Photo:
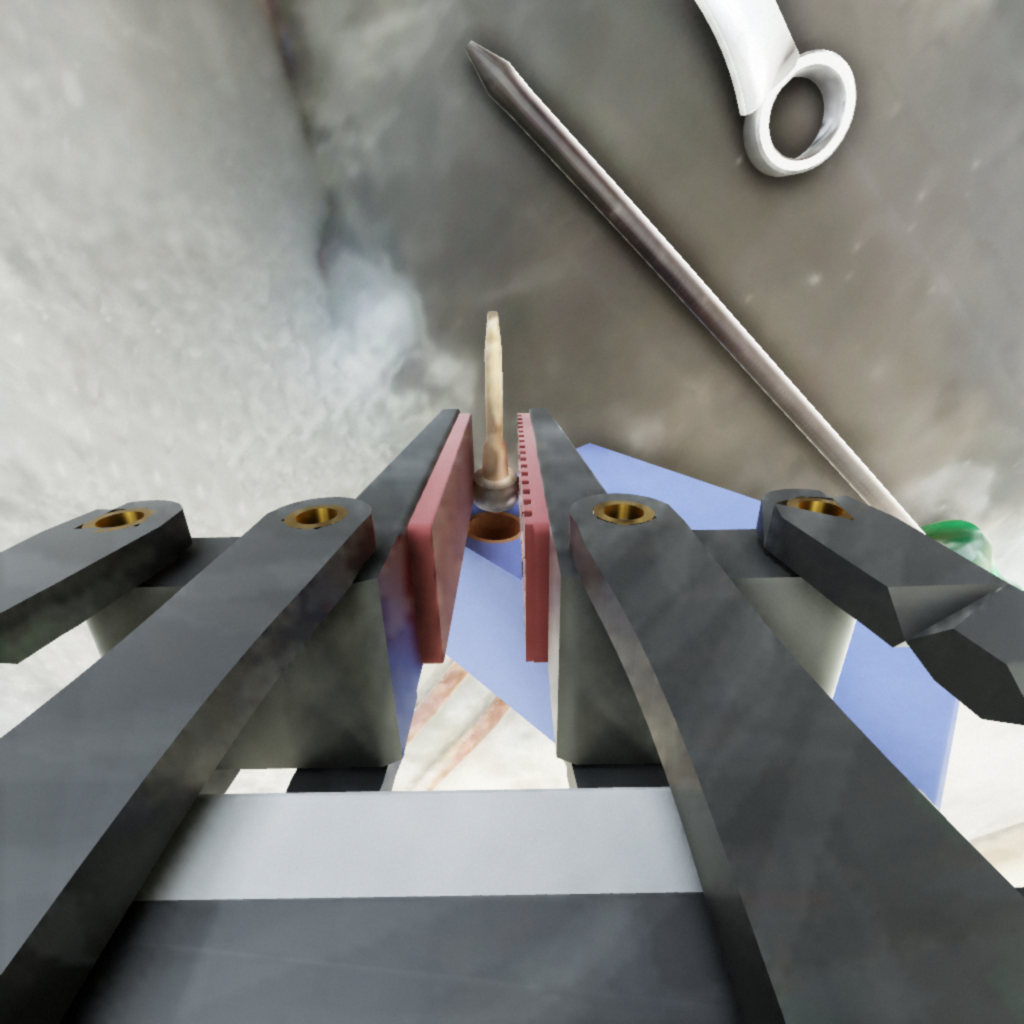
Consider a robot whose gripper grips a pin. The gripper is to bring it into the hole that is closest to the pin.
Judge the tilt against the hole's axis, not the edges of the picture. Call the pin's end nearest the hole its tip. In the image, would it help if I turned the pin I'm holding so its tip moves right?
No
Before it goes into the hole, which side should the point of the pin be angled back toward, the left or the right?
It should be angled back toward the left.
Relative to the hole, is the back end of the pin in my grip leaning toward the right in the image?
No
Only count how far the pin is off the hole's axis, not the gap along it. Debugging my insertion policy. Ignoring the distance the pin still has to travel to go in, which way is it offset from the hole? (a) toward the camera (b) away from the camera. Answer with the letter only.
b
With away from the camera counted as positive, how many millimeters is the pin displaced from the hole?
5 mm
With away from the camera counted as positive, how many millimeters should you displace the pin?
-5 mm
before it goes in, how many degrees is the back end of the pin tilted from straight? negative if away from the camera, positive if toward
+11°
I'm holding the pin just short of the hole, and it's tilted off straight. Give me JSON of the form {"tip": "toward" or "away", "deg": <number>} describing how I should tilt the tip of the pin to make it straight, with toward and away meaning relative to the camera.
{"tip": "toward", "deg": 11}
